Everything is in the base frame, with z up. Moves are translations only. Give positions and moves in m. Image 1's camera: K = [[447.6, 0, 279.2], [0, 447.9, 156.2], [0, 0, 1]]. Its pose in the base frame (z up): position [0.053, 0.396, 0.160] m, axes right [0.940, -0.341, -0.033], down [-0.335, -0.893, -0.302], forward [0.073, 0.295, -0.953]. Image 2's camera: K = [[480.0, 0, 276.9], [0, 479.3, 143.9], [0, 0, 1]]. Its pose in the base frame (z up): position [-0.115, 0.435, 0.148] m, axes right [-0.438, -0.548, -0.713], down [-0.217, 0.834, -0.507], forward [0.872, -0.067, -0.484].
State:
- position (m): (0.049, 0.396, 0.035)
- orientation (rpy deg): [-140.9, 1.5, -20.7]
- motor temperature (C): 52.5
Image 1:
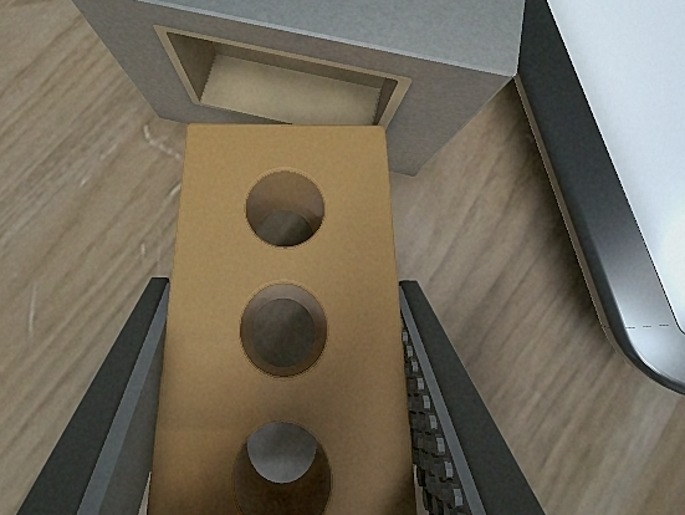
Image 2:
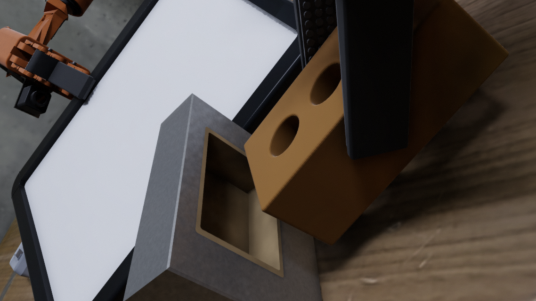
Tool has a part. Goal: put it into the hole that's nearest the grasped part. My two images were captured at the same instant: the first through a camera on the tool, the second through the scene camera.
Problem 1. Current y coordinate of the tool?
0.396
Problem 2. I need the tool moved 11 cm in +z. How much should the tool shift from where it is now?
(0.000, 0.000, 0.110)
